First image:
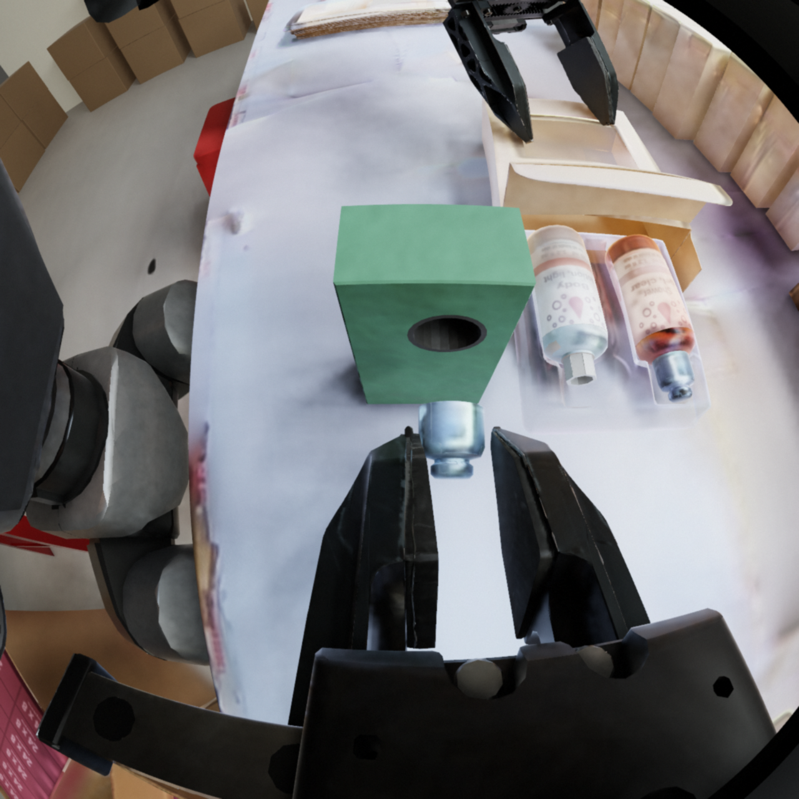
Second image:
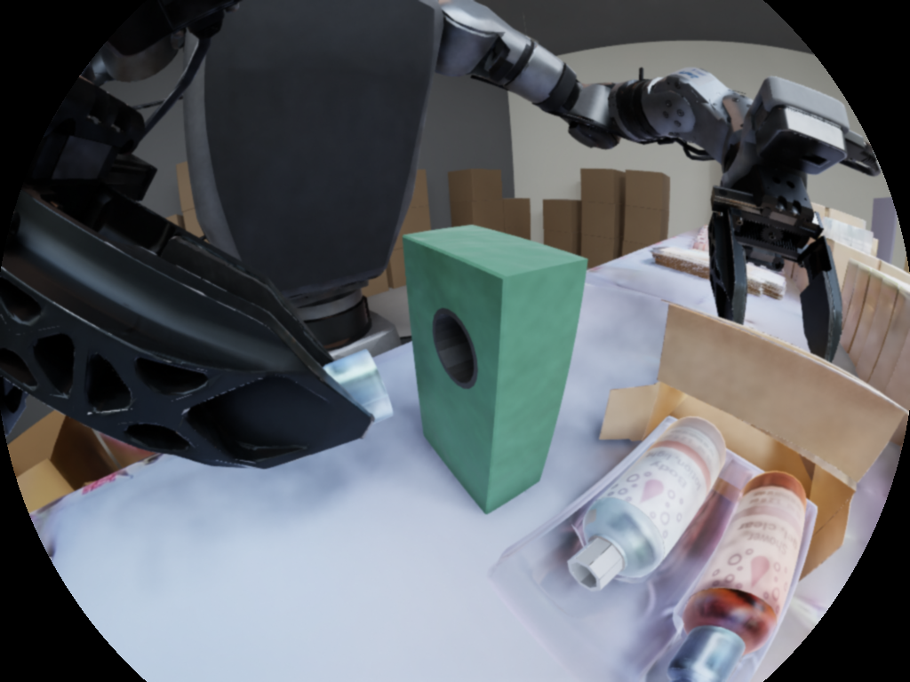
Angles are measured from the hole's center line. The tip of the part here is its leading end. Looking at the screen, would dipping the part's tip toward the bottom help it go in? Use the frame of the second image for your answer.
Yes

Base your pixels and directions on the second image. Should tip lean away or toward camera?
away

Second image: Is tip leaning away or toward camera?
toward

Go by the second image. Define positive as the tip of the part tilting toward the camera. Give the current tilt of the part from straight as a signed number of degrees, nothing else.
3.1

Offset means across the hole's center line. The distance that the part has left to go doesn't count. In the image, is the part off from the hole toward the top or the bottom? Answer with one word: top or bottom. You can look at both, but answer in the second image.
bottom

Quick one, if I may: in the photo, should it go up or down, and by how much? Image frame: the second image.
Up, 1.6 mm

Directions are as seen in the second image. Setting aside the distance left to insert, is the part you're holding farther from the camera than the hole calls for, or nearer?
Farther

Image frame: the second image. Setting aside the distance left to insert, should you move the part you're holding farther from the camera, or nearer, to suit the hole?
Nearer
